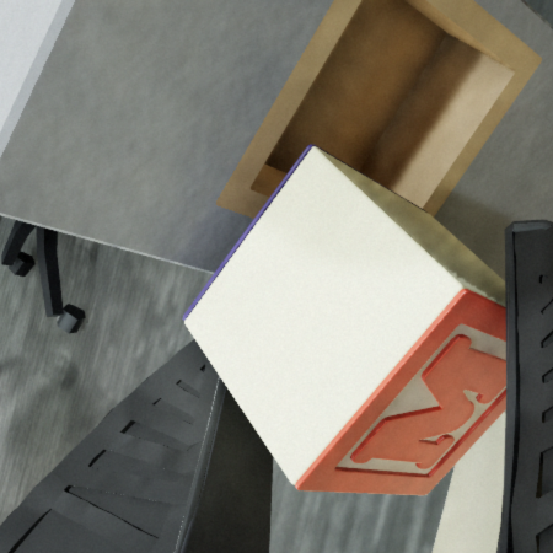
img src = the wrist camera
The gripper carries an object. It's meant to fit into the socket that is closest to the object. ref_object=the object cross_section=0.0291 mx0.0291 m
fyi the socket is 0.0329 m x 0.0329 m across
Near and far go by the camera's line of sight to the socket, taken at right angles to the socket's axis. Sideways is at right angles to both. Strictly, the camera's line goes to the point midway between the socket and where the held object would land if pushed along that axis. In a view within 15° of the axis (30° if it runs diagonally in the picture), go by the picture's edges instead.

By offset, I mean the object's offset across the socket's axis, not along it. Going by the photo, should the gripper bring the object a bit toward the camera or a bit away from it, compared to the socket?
A bit away from the camera, 1 mm.

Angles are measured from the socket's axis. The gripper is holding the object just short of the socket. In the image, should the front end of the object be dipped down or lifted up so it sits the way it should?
down

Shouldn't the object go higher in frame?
Yes

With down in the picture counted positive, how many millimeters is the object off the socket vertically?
22 mm

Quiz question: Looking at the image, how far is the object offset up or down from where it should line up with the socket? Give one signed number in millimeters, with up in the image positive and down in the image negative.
-22 mm

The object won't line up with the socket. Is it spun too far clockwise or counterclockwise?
It's spun 4° too far clockwise.

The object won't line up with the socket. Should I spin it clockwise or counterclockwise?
Spin it 4° counterclockwise.

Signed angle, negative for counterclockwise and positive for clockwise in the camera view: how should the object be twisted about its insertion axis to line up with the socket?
-4°

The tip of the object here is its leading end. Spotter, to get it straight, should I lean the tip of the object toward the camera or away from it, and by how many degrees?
Away from the camera, 4°
